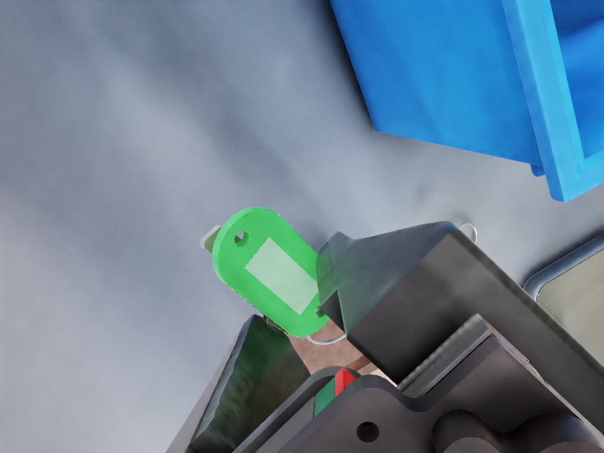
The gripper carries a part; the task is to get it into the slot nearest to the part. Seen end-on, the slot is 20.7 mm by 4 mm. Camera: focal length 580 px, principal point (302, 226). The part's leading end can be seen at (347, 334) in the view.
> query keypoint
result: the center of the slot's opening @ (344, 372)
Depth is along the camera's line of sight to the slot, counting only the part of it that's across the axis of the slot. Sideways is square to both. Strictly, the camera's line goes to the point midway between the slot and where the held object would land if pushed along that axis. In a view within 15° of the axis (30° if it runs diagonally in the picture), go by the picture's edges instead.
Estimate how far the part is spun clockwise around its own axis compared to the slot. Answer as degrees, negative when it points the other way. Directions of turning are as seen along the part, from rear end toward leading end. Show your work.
Across its leading end, its midline runs from (335, 344) to (359, 324)
Matched to the slot, that would run from (334, 342) to (360, 326)
So it's rolled about 10° counterclockwise
Final answer: -10

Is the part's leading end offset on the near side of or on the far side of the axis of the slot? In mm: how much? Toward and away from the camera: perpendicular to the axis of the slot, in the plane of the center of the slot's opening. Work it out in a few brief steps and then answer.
Leading end at (347, 334), slot at (344, 372)
Gap along the axis ≈ 14.3 mm
Pushed straight in, it lands at (368, 353)
Its miss has a component of 6.4 px to the near side
Scale that way ≈ 2.54 px/mm
Offset = 6.4 / 2.54 = 2.5 mm
Final answer: Near side, 2.5 mm

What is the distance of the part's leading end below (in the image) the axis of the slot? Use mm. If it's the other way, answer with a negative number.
-9.7

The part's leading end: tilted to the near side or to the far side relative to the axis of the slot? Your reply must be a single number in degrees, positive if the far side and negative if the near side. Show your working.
If it were straight, the part would be seen about 39° from end-on
It's seen about 39° from end-on
Its rear end leans 39 - 39 = 0°
Final answer: 0

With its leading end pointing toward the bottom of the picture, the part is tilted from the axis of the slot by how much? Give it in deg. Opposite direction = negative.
-1

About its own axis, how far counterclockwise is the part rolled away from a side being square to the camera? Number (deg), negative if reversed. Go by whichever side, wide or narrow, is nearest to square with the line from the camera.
-14

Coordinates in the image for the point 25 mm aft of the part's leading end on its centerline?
(303, 297)

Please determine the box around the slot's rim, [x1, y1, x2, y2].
[317, 353, 371, 390]

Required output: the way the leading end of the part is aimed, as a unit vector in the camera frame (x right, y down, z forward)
[0.54, 0.54, 0.65]

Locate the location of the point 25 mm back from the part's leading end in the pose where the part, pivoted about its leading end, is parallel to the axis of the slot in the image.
(305, 296)
